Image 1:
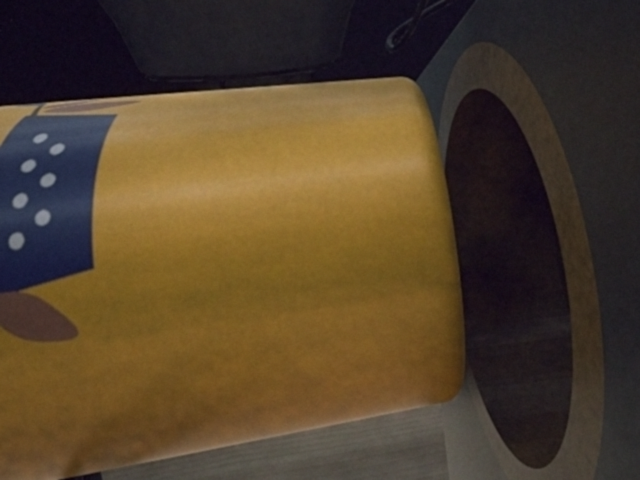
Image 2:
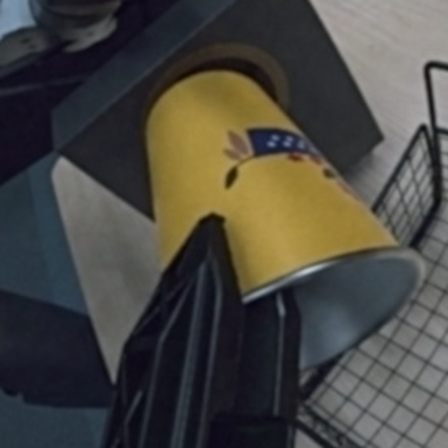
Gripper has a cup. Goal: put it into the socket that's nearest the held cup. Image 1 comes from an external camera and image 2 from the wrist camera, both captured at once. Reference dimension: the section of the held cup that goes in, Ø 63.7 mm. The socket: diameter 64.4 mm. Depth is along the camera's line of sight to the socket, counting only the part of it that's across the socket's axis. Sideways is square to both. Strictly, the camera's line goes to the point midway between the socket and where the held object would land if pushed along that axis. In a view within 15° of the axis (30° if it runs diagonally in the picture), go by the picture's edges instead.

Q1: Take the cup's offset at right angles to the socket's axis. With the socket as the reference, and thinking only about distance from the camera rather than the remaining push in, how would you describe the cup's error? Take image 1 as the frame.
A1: Further from the camera than the target
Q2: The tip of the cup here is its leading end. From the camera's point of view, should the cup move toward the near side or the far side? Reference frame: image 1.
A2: Toward the near side.
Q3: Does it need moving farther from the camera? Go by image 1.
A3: No.
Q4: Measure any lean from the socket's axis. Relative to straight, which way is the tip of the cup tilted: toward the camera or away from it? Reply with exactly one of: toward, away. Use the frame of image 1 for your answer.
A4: toward
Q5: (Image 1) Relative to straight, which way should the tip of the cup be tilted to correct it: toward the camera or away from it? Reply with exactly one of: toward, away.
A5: away
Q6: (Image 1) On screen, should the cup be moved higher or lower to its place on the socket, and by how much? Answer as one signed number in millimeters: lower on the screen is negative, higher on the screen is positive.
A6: -8.0 mm
